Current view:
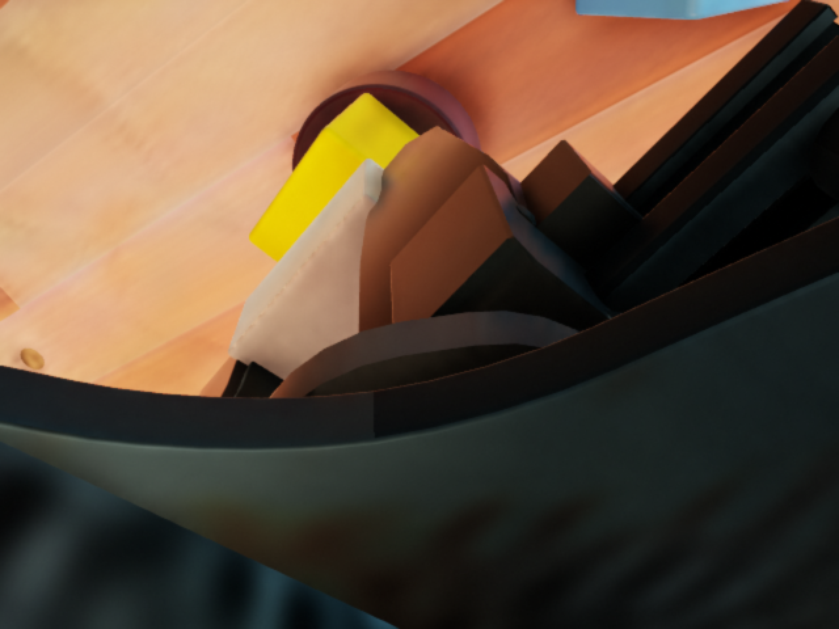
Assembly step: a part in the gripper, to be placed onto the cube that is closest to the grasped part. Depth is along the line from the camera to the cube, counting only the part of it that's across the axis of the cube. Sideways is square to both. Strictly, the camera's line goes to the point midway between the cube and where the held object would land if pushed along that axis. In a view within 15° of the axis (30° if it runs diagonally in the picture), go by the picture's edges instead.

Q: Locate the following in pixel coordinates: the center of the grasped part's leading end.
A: [382, 290]

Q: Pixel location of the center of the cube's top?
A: [345, 235]

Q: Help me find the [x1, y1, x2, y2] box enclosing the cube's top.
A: [243, 124, 454, 330]

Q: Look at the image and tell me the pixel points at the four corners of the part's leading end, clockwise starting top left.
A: [368, 155], [519, 279], [393, 400], [244, 301]

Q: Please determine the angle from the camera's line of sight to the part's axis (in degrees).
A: 28°

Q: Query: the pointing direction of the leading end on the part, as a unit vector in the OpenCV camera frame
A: [-0.05, -0.50, 0.87]

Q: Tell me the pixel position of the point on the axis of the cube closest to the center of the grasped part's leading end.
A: [298, 303]

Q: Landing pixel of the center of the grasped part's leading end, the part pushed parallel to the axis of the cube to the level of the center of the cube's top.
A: [415, 222]

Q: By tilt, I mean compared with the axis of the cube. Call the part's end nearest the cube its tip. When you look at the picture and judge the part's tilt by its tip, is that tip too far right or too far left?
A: The tip is too far left.

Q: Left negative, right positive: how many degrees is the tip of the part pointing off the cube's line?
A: -11°

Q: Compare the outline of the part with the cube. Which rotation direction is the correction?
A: Counterclockwise

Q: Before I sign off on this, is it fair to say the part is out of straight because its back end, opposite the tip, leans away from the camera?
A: No

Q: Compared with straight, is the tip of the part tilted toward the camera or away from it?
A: The tip is tilted 7° away from the camera.

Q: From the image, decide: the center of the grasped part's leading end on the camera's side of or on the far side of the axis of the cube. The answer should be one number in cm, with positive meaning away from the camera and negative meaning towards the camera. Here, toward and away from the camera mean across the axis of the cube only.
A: -0.96

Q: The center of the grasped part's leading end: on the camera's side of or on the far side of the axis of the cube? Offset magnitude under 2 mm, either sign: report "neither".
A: camera's side

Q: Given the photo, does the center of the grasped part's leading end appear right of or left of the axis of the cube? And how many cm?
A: right, 0.96 cm

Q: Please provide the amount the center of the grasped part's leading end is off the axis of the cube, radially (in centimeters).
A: 1.35 cm
